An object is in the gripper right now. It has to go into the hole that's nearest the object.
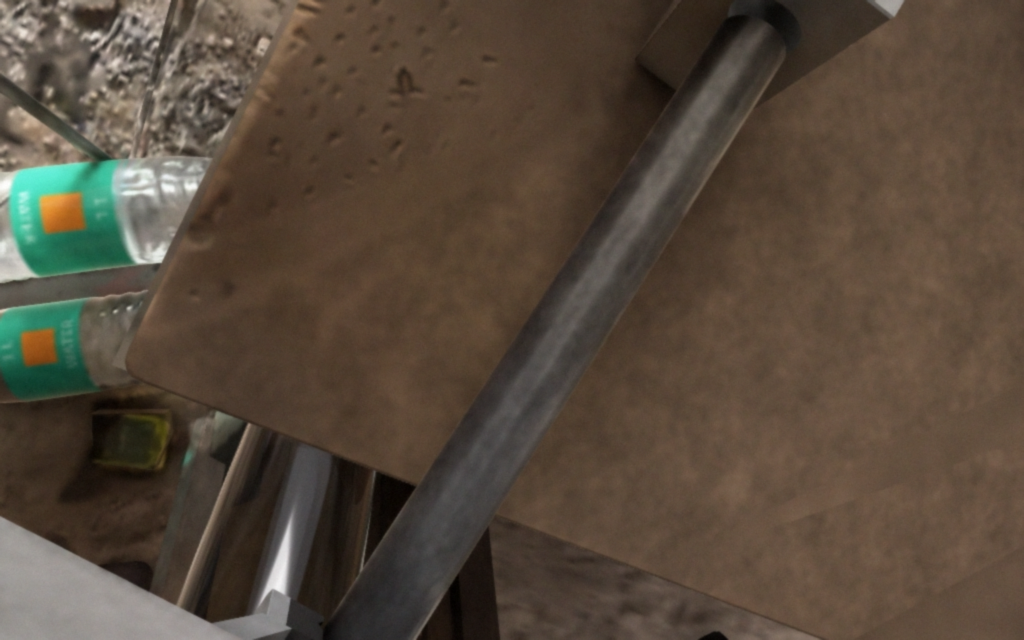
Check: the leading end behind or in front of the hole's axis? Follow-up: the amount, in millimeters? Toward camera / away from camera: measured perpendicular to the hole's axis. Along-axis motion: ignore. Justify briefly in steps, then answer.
Leading end at (752, 41), hole at (763, 25)
Gap along the axis ≈ 3.2 mm
Pushed straight in, it lands at (758, 32)
Its miss has a component of 8.9 px away from the viewer
Scale that way ≈ 2.44 px/mm
Offset = 8.9 / 2.44 = 3.6 mm
So: Behind, 3.6 mm

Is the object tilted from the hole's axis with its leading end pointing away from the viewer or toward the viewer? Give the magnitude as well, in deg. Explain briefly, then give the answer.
If it were straight, the object would be seen about 55° from end-on
It's seen about 54° from end-on
Its rear end leans 55 - 54 = 1° toward the viewer, so its leading end points away from the viewer
So: Away, 1°

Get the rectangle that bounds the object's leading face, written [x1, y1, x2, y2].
[719, 13, 787, 68]

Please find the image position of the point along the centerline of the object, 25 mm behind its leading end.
(706, 112)

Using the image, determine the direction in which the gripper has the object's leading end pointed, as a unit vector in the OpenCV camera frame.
[0.55, -0.83, 0.12]
